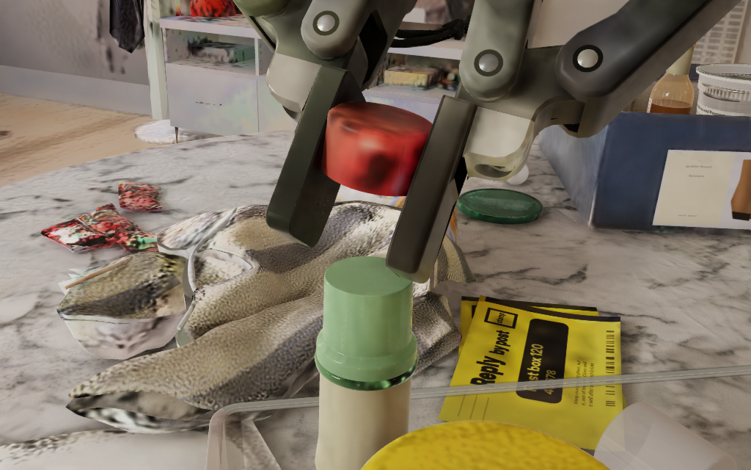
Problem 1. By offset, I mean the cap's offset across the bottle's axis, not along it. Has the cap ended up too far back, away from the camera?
No
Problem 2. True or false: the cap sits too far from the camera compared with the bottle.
False
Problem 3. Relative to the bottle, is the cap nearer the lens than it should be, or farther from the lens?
Nearer
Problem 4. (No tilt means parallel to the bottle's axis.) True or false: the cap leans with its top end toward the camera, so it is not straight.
True
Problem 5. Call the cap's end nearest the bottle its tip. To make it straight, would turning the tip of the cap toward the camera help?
Yes
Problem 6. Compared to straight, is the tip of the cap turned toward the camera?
No
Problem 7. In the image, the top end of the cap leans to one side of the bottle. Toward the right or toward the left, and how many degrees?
Toward the right, 10°
